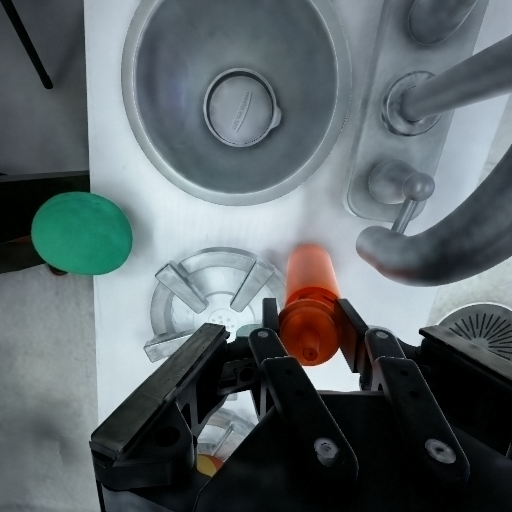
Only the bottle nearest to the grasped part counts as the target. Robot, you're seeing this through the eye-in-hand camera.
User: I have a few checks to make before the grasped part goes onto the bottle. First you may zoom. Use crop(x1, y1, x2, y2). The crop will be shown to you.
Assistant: crop(240, 250, 390, 400)
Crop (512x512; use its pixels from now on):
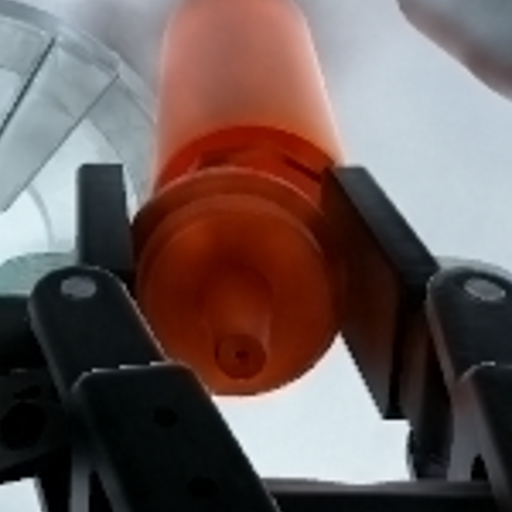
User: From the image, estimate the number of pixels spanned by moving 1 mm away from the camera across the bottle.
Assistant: 5.3
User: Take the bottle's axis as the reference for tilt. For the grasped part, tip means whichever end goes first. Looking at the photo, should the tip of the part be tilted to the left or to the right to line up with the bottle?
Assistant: To the right.
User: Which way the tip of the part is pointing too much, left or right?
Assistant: It points too much to the left.
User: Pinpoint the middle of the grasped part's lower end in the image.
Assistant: [229, 276]
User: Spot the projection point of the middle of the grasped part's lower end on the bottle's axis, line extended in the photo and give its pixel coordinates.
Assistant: [263, 272]
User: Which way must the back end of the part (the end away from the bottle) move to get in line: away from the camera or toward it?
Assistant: Away from the camera
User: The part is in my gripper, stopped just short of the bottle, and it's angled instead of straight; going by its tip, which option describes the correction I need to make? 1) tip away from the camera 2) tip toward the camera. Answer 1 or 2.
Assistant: 2
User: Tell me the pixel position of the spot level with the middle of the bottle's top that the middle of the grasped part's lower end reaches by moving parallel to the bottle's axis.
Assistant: [221, 230]
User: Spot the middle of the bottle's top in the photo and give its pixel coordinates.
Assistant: [252, 226]
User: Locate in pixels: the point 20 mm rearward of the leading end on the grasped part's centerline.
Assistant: [244, 322]
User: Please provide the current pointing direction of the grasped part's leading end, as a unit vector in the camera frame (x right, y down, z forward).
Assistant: [0.07, -0.07, 1.00]
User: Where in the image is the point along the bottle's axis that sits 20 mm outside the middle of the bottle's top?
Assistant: [268, 292]
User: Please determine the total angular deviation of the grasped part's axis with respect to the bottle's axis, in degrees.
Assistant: 13.7
